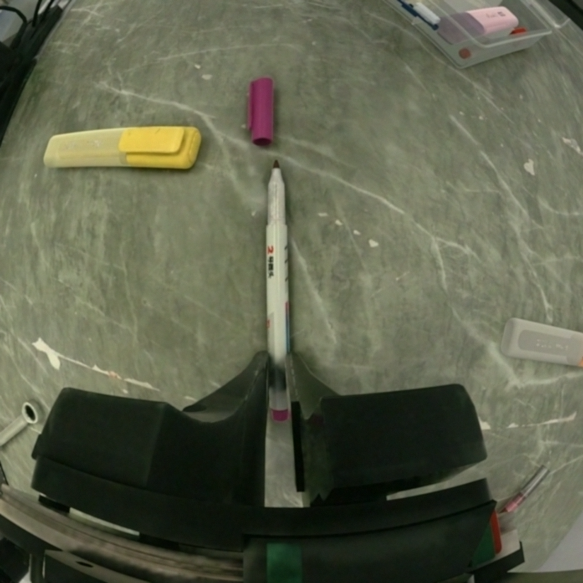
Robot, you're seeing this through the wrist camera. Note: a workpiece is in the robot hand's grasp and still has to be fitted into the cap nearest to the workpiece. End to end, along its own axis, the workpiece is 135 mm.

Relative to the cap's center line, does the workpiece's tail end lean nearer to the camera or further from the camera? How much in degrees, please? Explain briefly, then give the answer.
If it were straight, the workpiece would be seen about 67° from end-on
It's seen about 67° from end-on
Its tail end leans 67 - 67 = 0°
Answer: 0 degrees
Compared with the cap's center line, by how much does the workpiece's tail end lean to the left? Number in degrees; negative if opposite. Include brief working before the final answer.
Leading end at [276, 159]
50 mm back along its center line: [276, 256]
If it were straight, that would be at [278, 255]
The difference has a component of 1.3 px to the left
At about 2.05 px/mm, that's 1.3 / 2.05 = 0.6 mm
Its tail end leans asin(0.6 / 50) = 1° that way, so its leading end points to the right
Answer: 1
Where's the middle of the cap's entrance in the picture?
[262, 142]
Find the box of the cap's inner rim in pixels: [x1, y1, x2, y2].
[253, 138, 271, 145]
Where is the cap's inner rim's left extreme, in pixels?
[253, 142]
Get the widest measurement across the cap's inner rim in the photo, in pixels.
18 px
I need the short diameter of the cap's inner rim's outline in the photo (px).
8 px
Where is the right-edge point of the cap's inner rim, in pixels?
[271, 141]
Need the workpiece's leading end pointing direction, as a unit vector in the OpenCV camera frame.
[-0.01, -1.00, -0.06]
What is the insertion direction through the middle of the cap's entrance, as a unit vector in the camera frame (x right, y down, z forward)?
[-0.03, -1.00, -0.05]
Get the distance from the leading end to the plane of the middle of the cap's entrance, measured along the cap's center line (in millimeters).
10.8 mm
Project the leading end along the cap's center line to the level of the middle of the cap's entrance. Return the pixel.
[276, 141]
